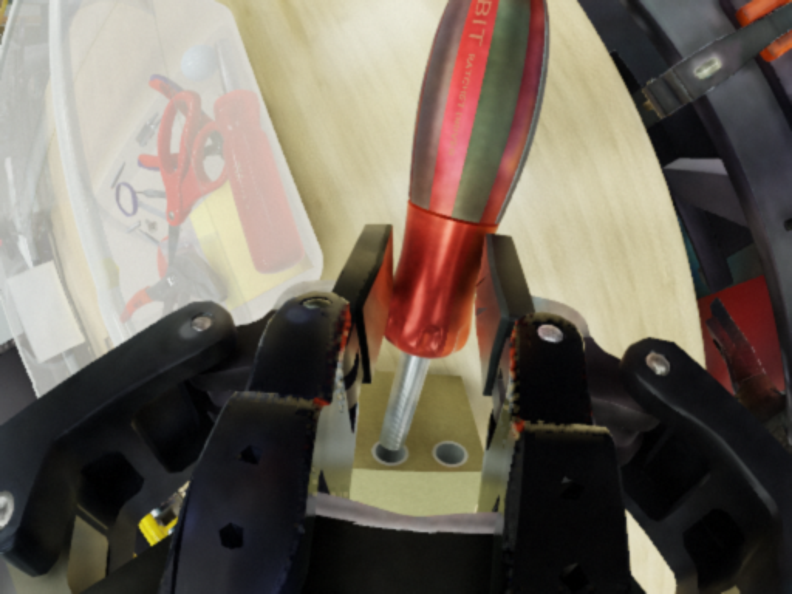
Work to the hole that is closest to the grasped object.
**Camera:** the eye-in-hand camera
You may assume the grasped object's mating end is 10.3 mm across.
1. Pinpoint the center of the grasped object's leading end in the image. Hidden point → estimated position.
[391, 441]
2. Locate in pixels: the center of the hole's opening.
[390, 451]
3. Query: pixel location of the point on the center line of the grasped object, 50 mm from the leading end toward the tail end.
[420, 337]
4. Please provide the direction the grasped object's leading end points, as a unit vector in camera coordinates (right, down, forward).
[-0.19, 0.88, 0.43]
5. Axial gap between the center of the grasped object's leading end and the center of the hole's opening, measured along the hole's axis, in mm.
7.7 mm
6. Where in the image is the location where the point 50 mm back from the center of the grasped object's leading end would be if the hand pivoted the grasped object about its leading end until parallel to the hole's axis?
[405, 331]
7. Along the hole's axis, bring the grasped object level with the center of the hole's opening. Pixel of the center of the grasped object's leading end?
[389, 454]
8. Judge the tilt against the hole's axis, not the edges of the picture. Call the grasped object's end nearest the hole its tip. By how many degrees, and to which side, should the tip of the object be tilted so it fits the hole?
6° to the right
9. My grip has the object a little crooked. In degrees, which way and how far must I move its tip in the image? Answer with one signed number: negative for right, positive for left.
-6°
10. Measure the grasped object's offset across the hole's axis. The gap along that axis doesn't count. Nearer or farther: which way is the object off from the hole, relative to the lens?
Nearer
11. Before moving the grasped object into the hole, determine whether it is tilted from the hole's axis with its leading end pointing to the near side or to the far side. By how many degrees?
far side, 3 deg
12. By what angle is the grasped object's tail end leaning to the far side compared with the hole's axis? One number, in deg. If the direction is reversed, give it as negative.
-3
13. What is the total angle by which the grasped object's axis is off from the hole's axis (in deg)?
6 deg
